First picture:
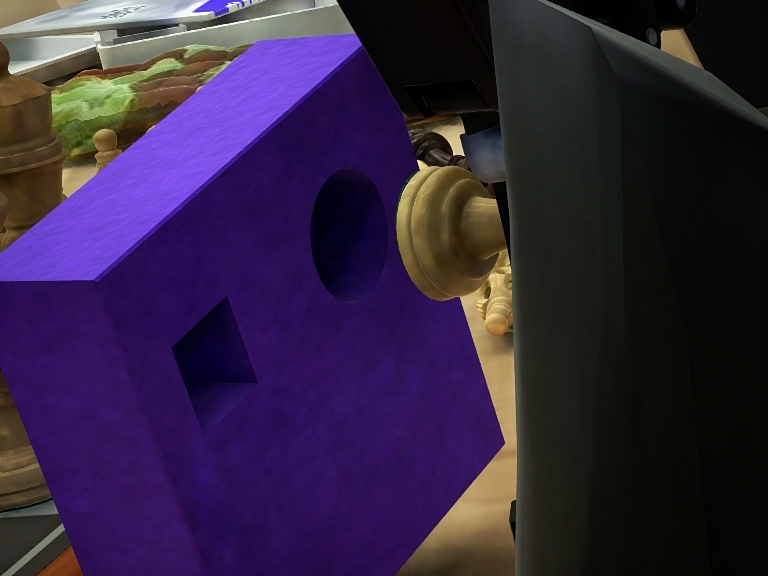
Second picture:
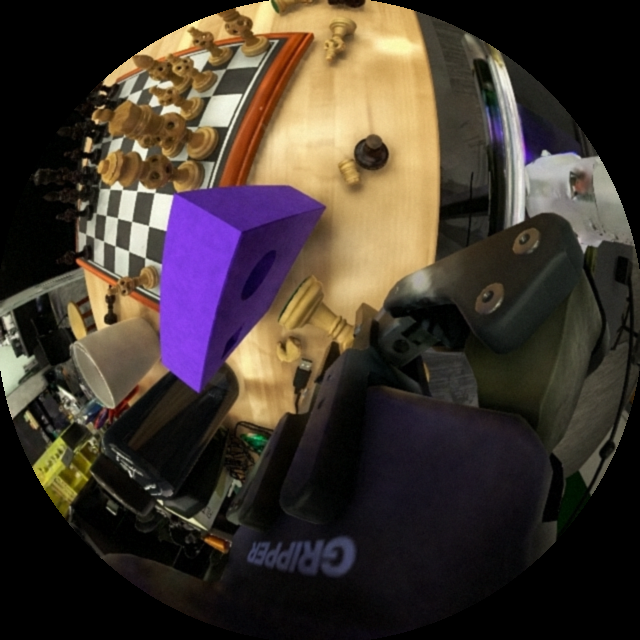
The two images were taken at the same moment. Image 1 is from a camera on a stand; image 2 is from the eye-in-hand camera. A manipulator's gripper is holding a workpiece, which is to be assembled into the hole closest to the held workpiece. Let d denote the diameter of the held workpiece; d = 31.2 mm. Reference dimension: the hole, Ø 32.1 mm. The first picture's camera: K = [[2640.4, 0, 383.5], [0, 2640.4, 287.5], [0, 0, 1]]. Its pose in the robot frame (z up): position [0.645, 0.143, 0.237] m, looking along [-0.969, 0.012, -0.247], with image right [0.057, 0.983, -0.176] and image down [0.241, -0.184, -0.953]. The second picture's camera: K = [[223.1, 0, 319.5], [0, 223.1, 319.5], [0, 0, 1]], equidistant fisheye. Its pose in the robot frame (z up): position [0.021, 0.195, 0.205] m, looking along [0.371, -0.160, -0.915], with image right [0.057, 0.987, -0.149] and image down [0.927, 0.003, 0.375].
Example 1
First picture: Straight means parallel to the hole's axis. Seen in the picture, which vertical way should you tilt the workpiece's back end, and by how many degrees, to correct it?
Down, 5°
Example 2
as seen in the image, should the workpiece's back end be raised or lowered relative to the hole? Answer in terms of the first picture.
it should be lowered.
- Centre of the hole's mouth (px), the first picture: (350, 234)
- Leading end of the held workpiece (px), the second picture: (294, 298)
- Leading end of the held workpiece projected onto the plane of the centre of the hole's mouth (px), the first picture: (350, 235)
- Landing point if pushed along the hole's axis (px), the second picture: (259, 275)
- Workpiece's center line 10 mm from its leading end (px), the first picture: (468, 229)
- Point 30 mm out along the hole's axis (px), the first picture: (457, 232)
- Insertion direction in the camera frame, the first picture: [-0.83, 0.01, 0.56]
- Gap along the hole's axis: 23.2 mm
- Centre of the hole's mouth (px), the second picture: (258, 275)
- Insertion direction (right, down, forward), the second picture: [-0.83, -0.55, -0.09]
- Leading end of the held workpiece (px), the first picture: (432, 233)
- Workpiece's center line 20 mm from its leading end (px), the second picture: (326, 320)
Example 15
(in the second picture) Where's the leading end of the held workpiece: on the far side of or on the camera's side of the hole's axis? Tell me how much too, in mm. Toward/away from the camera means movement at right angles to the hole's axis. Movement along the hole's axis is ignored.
0.2 mm to the far side
